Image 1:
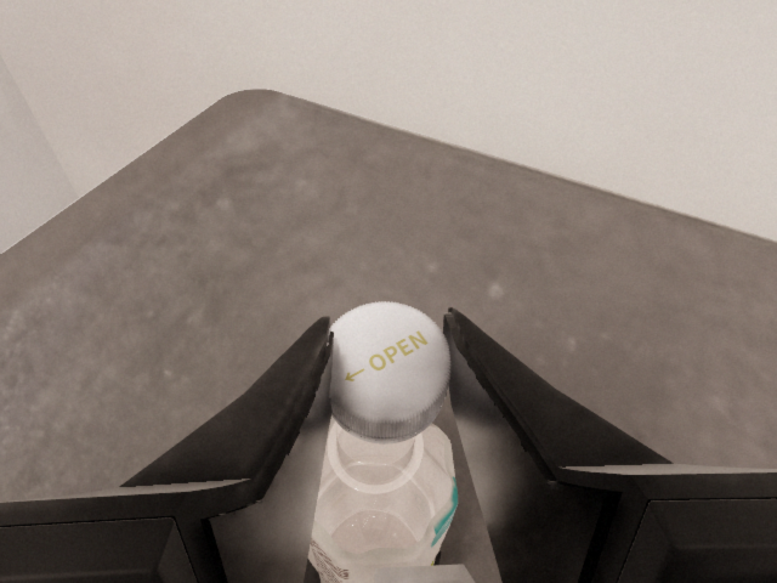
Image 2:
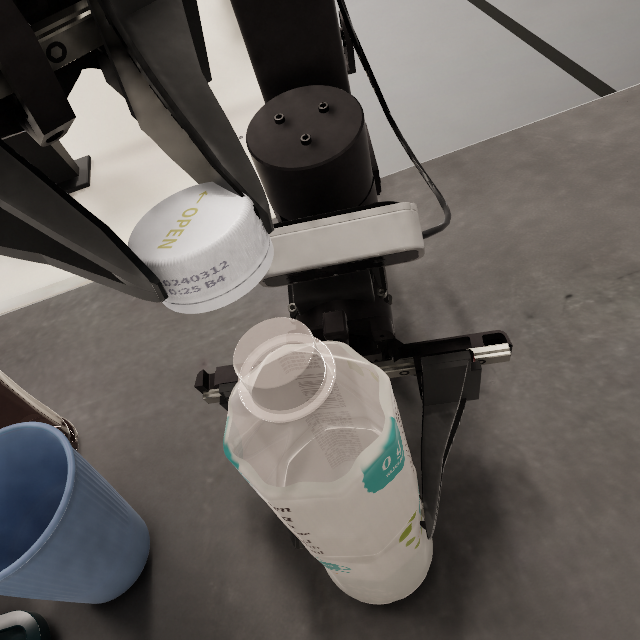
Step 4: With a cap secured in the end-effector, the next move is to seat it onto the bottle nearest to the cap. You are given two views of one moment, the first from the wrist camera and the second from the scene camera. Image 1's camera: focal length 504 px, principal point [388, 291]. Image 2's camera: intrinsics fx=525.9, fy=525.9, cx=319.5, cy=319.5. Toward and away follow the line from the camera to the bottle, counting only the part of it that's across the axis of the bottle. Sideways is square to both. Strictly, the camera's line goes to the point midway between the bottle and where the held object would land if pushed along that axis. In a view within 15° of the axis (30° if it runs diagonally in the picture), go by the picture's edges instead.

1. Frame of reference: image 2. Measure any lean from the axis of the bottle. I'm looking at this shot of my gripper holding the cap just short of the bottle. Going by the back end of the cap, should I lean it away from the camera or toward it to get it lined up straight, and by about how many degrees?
Toward the camera, 6°
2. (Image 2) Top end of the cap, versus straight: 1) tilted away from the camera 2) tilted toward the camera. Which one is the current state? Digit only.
1
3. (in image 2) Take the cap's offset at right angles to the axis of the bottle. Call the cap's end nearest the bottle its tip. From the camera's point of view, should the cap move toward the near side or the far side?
Toward the near side.
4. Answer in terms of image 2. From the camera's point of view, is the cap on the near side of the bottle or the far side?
The far side.
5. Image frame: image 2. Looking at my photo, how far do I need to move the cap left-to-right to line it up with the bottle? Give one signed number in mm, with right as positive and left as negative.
+2.9 mm
